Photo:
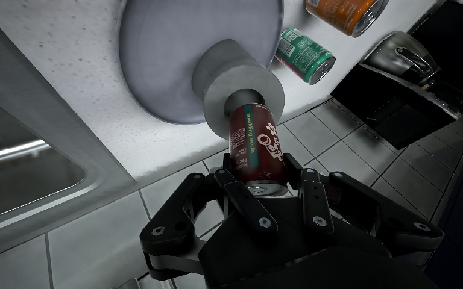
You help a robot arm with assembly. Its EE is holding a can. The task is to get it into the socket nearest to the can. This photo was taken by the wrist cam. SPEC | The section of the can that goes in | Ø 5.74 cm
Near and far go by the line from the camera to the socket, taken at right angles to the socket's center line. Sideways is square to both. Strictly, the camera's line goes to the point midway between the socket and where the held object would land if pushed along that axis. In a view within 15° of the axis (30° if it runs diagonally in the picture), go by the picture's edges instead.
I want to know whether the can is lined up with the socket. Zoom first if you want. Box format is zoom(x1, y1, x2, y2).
zoom(150, 40, 310, 200)
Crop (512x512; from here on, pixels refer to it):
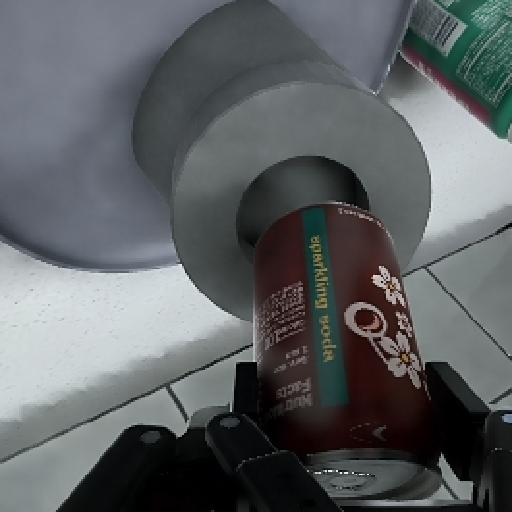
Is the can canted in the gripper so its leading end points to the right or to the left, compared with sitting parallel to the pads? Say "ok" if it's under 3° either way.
ok
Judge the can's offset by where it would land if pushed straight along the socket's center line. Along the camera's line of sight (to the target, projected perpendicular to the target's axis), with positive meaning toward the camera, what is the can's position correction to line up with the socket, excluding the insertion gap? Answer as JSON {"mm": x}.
{"mm": 5.1}
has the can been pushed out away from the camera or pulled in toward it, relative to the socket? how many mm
pushed out away from the camera, 5.1 mm
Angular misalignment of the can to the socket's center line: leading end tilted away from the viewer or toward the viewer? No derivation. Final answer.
toward
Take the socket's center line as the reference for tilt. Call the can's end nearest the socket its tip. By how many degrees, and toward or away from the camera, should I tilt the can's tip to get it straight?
13 degrees, away from the camera.
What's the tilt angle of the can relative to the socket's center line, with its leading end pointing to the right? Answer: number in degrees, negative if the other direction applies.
12
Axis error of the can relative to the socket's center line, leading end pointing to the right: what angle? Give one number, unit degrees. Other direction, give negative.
12
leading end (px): [321, 243]
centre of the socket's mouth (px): [303, 223]
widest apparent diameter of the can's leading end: 114 px
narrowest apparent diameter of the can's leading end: 80 px
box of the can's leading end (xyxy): [265, 199, 377, 281]
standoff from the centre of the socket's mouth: 13.5 mm
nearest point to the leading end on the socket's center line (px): [308, 237]
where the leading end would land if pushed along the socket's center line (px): [314, 229]
